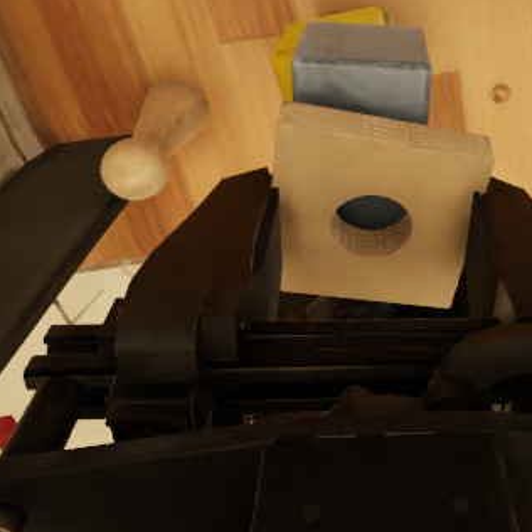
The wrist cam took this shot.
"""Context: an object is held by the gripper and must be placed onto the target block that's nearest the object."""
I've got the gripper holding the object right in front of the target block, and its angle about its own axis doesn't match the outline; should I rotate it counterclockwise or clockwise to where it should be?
Rotate it 7° counterclockwise.

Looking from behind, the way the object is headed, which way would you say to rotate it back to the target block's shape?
Counterclockwise.

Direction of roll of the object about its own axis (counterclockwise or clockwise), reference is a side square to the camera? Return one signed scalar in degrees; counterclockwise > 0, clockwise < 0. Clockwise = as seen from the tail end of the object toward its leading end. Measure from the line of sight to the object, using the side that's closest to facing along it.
-8

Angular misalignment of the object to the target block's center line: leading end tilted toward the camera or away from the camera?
Toward

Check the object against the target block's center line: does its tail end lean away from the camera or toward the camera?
Away

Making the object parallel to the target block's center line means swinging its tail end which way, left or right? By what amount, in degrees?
0°

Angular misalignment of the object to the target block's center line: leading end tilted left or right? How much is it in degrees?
0°

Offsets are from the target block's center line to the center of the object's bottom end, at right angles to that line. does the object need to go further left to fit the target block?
yes

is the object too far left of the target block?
no
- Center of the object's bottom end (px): x=373, y=200
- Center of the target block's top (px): x=360, y=187
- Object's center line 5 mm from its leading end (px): x=373, y=214
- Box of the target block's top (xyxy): [289, 57, 434, 292]
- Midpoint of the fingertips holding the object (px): x=375, y=214
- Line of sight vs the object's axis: 38°
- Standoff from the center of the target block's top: 0.0054 m
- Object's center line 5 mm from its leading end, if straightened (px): x=373, y=212
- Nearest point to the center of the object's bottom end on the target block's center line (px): x=359, y=199
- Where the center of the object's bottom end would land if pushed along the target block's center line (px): x=373, y=187
